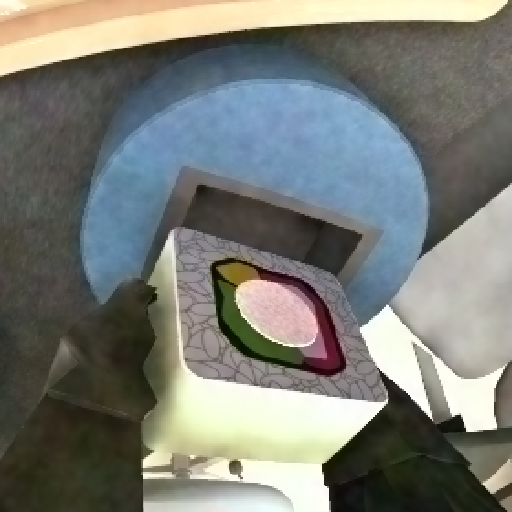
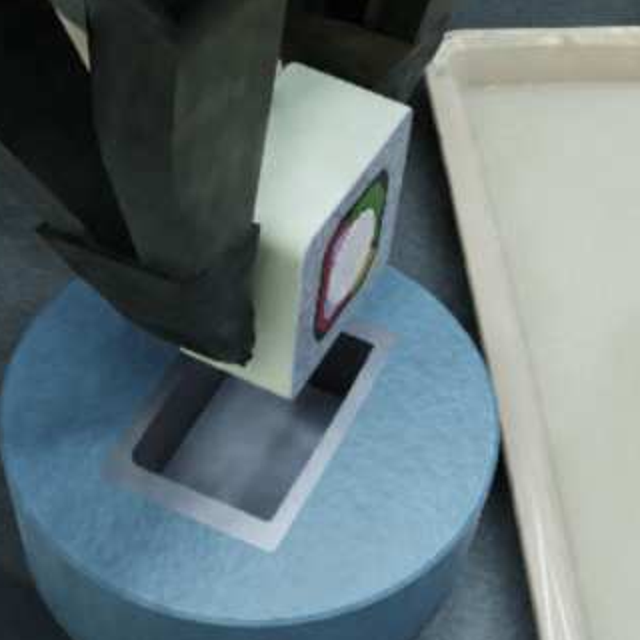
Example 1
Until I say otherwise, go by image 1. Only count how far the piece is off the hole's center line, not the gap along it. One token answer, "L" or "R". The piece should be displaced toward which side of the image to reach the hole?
R

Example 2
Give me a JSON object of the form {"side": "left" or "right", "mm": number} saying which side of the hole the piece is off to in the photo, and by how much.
{"side": "left", "mm": 7.5}

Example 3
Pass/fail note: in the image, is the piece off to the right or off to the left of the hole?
Off to the left

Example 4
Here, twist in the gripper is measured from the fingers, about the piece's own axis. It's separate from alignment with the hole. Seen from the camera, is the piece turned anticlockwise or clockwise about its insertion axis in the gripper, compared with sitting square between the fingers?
Anticlockwise

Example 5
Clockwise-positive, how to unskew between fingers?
+5°

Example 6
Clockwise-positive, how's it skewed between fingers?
-5°

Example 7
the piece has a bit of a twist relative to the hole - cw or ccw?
cw

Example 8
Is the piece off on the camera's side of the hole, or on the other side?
the camera's side
